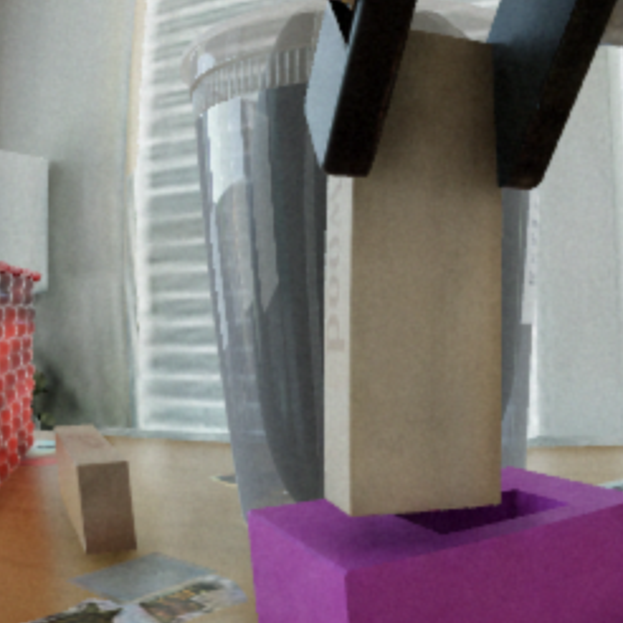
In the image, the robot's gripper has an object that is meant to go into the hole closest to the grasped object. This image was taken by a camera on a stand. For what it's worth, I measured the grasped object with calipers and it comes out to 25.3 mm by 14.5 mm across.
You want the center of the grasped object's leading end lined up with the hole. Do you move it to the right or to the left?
right
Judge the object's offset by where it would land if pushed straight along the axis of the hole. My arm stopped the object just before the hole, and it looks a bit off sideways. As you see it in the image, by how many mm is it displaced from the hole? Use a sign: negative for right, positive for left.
+12 mm
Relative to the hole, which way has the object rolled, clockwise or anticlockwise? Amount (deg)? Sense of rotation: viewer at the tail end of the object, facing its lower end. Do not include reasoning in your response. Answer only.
8.9 degrees clockwise
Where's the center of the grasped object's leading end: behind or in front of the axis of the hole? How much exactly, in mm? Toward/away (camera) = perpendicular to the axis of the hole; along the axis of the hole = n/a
11 mm in front
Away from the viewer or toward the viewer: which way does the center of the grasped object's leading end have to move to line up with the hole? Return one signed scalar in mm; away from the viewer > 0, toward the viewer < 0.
11
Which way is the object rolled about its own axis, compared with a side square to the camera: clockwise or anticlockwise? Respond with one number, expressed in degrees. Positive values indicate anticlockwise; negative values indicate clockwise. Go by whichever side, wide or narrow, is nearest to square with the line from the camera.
21.6
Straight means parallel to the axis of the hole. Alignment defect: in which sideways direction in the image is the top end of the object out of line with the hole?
Right
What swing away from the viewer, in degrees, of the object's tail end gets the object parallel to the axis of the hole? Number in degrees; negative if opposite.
-2.9
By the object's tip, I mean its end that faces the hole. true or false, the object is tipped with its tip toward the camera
true
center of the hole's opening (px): (482, 509)
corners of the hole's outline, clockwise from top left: (391, 513), (514, 489), (571, 504), (443, 535)
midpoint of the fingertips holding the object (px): (420, 150)
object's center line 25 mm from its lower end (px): (411, 349)
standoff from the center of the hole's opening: 5 mm
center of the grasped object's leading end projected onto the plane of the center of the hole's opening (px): (413, 530)
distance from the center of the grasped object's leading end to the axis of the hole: 16 mm
